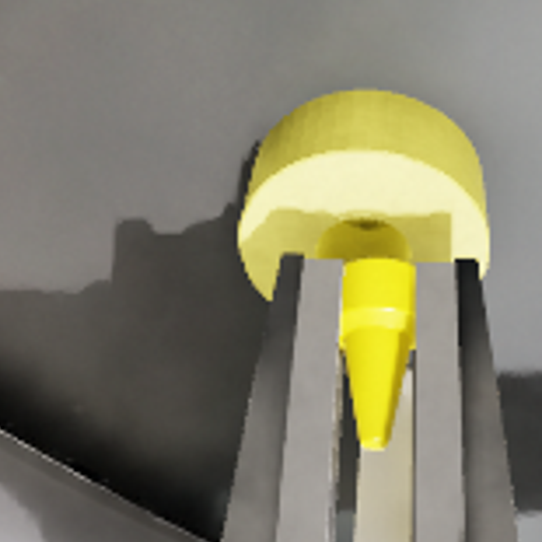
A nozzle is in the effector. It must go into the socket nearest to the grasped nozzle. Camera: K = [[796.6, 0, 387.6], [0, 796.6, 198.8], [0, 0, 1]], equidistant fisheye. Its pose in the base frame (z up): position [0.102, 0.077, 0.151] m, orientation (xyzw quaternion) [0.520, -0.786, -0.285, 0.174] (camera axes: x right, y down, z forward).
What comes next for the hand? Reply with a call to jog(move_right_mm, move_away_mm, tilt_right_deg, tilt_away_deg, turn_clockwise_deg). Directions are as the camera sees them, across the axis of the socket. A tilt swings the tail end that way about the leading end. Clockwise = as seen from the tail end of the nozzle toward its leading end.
jog(-3.7, 8.1, -1, -14, 0)
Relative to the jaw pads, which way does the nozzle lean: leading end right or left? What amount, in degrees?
0 degrees
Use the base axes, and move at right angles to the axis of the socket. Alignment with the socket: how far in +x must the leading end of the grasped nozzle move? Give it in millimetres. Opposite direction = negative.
-5.6
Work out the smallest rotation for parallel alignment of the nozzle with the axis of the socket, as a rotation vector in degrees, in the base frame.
[5, 13, 0]
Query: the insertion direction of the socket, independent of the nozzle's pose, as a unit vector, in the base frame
[0.00, 0.00, -1.00]
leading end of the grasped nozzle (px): (379, 282)
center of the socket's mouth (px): (363, 254)
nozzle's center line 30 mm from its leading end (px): (375, 425)
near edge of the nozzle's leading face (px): (381, 255)
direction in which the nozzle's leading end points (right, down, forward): [0.02, -0.80, 0.60]
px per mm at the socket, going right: 4.5
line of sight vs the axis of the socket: 43 degrees
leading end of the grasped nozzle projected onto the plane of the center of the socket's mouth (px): (381, 227)
